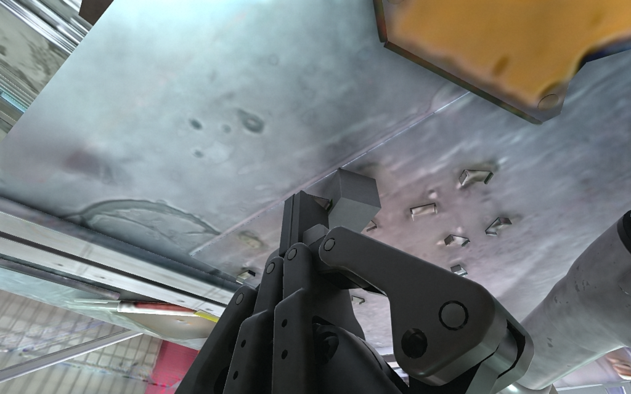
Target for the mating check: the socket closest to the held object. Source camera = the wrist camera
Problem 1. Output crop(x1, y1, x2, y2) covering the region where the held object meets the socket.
crop(290, 160, 390, 260)
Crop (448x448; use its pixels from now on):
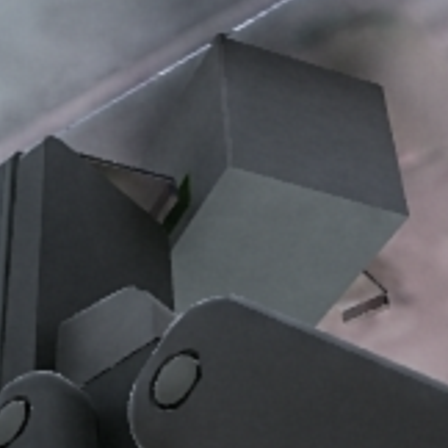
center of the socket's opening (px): (173, 212)
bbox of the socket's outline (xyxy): [157, 172, 190, 250]
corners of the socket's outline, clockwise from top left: (188, 172), (190, 203), (158, 250), (157, 220)
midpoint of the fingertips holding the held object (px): (73, 203)
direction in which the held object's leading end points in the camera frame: [0.90, 0.24, 0.35]
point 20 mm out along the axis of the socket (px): (23, 172)
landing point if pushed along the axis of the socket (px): (182, 213)
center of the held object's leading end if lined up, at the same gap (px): (154, 207)
